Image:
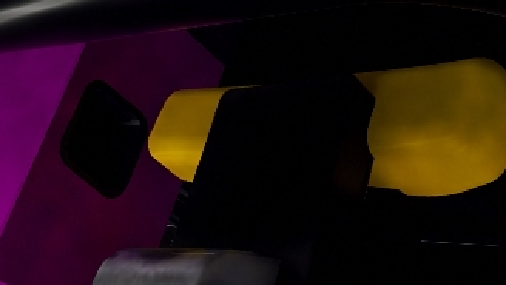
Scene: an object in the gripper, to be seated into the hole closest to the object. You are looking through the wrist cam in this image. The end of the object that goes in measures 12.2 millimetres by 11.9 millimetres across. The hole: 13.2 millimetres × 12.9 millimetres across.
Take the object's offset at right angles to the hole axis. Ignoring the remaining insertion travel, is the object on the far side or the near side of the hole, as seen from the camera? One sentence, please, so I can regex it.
It is on the far side.
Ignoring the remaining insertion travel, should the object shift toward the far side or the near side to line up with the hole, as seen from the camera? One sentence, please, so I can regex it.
It should shift toward the near side.
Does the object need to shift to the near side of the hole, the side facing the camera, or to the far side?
near
